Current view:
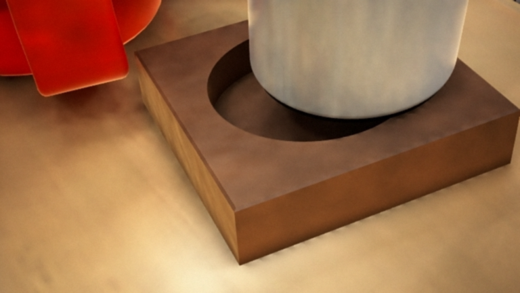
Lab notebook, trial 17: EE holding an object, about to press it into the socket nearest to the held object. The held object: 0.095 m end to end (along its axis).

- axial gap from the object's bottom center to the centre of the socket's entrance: 2.7 mm

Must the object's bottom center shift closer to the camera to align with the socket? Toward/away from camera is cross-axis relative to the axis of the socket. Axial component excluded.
yes

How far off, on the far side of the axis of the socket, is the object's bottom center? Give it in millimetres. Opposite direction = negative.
+6.4

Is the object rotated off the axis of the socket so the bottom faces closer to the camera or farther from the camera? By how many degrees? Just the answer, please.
4° farther

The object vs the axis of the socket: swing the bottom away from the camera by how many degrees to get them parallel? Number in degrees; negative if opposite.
-4
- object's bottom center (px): (351, 60)
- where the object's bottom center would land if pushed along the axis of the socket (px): (351, 66)
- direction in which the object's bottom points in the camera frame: [0.03, 0.72, 0.69]
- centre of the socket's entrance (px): (310, 77)
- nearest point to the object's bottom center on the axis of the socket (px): (310, 71)
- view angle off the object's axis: 52°

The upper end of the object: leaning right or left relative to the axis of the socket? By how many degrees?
1° right

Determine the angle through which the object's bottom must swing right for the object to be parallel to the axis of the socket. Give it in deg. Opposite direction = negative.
+1

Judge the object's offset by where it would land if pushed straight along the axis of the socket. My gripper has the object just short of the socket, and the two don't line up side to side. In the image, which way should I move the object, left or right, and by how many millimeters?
Left, 13.8 mm

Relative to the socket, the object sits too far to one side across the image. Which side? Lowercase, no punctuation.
right
